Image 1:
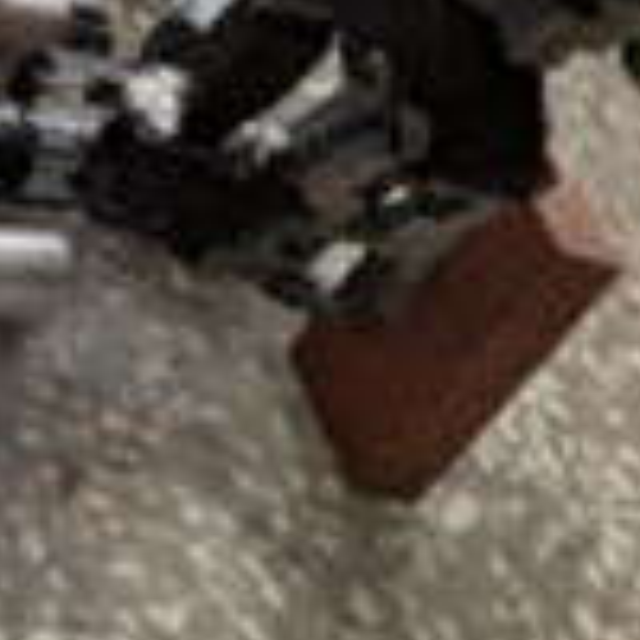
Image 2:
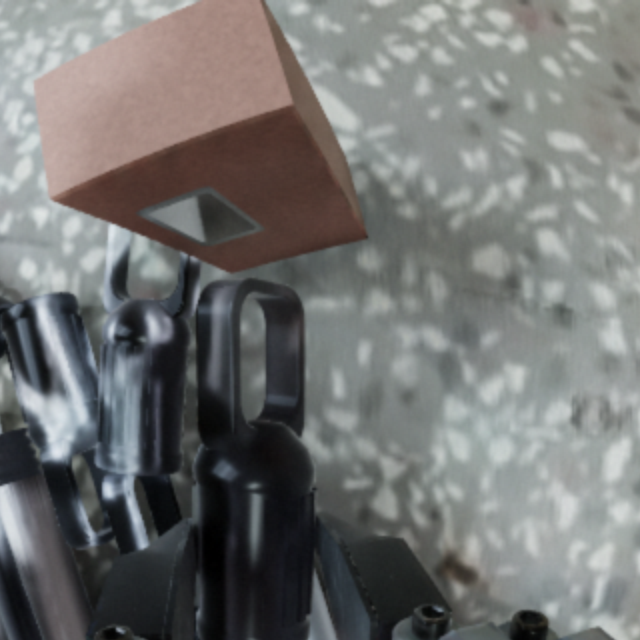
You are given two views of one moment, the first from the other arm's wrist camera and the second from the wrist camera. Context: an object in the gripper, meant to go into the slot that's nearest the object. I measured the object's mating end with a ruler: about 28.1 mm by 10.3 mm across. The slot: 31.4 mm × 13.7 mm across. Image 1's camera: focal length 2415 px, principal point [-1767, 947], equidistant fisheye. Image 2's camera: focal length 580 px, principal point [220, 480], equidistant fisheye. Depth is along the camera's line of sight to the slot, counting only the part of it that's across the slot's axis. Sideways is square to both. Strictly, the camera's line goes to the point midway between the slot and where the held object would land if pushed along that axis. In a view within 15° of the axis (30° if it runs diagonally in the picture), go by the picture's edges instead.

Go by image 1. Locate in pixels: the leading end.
[380, 277]
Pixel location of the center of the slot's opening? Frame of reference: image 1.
[418, 256]
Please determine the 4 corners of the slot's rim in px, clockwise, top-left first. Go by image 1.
[440, 190], [465, 235], [395, 320], [372, 276]
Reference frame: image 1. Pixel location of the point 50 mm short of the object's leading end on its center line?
[220, 207]
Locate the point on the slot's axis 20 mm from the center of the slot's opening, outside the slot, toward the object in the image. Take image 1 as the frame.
[365, 242]
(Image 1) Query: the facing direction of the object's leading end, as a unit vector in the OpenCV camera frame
[0.96, 0.23, -0.19]
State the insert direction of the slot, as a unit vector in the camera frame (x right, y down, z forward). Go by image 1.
[1.00, 0.02, -0.06]
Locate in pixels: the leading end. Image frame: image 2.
[253, 282]
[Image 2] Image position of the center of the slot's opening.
[206, 221]
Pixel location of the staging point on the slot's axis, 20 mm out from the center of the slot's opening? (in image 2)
[225, 307]
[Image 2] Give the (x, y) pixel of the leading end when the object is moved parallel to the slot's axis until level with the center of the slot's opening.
[239, 217]
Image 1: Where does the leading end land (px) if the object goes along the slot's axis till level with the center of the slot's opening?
[420, 287]
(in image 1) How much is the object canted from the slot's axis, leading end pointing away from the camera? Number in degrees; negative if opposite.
-11
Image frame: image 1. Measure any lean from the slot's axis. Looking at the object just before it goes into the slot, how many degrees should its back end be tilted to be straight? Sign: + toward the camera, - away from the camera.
+11°
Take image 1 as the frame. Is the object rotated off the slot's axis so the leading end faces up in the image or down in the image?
down
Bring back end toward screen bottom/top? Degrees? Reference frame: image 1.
Toward screen bottom, 8°
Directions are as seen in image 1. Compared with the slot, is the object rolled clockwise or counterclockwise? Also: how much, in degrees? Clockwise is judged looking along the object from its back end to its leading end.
counterclockwise, 18°
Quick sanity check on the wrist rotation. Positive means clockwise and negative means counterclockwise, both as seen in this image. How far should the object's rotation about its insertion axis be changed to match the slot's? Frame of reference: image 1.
18°
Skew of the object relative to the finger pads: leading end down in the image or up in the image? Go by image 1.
down
